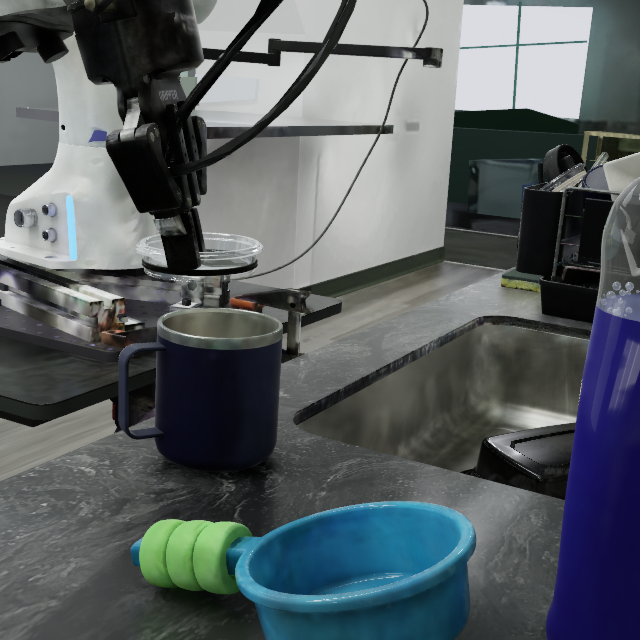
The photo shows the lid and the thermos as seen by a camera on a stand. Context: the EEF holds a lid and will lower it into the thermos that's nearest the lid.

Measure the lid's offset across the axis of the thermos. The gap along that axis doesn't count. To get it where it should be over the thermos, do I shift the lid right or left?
right
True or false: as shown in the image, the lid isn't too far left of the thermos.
False
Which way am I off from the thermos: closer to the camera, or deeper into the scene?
Deeper into the scene.
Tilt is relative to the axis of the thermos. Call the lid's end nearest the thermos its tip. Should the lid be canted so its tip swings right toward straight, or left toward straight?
Left
